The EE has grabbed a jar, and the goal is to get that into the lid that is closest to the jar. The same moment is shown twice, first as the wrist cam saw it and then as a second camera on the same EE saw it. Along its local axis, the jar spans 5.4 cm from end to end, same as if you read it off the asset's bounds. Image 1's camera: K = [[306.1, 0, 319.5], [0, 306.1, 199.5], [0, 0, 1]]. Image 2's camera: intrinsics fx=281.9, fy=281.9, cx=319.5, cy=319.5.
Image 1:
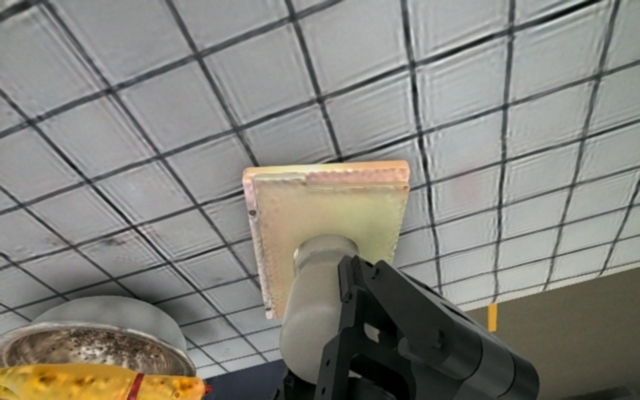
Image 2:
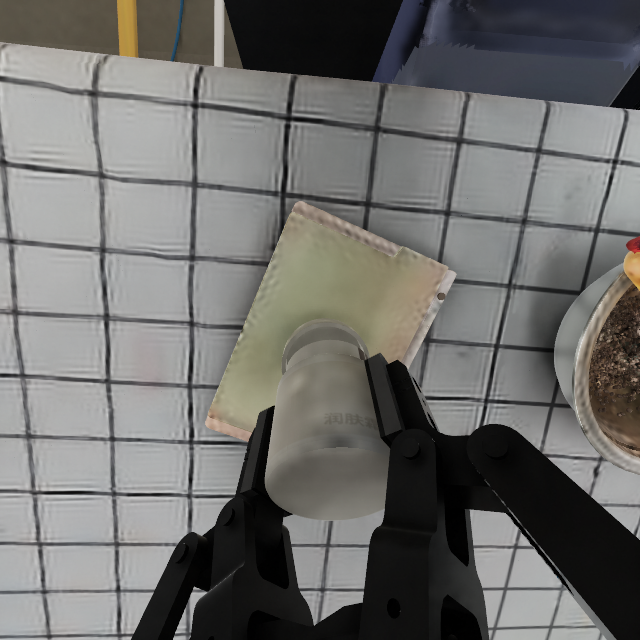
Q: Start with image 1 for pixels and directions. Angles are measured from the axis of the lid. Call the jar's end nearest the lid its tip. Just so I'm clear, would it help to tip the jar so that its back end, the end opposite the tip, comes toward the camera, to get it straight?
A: No
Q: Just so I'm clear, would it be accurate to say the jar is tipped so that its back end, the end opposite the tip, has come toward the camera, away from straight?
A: Yes
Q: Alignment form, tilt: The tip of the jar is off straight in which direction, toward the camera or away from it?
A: The tip is off straight by 22° away from the camera.
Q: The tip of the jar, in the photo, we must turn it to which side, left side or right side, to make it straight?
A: left
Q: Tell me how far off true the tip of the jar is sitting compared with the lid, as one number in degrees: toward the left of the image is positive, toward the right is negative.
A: -4°
